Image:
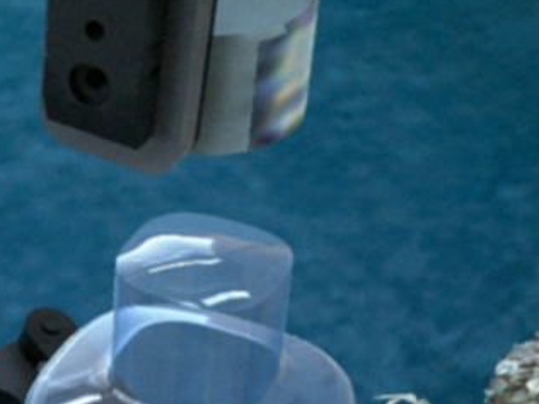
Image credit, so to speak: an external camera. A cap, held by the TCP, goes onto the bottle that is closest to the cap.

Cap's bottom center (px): (188, 99)
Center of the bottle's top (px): (204, 258)
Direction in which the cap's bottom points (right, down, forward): [-0.01, 0.80, 0.60]
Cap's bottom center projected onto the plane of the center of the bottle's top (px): (178, 258)
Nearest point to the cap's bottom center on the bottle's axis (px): (216, 100)
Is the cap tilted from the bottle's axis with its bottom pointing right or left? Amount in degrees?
0 deg
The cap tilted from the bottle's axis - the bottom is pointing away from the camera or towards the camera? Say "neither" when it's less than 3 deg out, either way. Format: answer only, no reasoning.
neither
